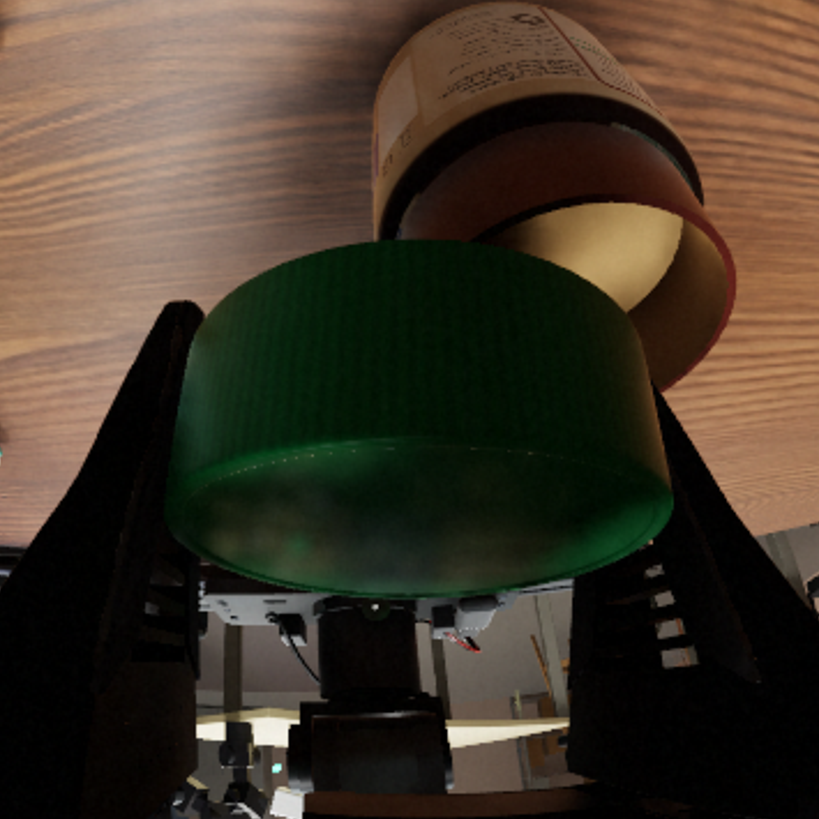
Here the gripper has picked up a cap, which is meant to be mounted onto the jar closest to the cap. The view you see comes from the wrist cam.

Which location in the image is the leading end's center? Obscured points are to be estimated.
[416, 400]

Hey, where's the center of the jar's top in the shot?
[578, 335]

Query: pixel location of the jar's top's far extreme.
[582, 426]

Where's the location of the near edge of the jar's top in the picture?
[567, 196]

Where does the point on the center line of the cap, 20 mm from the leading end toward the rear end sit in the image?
[418, 528]

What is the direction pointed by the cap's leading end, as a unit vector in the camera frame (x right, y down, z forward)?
[-0.04, -0.83, 0.56]

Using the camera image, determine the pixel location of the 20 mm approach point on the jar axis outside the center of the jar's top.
[609, 433]

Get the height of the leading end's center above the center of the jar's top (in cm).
1.23 cm

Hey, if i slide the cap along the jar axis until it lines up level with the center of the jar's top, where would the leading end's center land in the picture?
[410, 339]

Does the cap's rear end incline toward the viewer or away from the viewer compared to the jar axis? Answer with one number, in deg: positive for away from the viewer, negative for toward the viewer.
5

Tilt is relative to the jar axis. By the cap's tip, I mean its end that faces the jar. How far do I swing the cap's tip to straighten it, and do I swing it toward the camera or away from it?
5°, away from the camera

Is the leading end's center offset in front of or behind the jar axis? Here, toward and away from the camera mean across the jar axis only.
In front

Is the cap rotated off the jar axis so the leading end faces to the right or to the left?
Right

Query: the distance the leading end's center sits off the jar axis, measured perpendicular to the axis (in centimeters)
2.86 cm
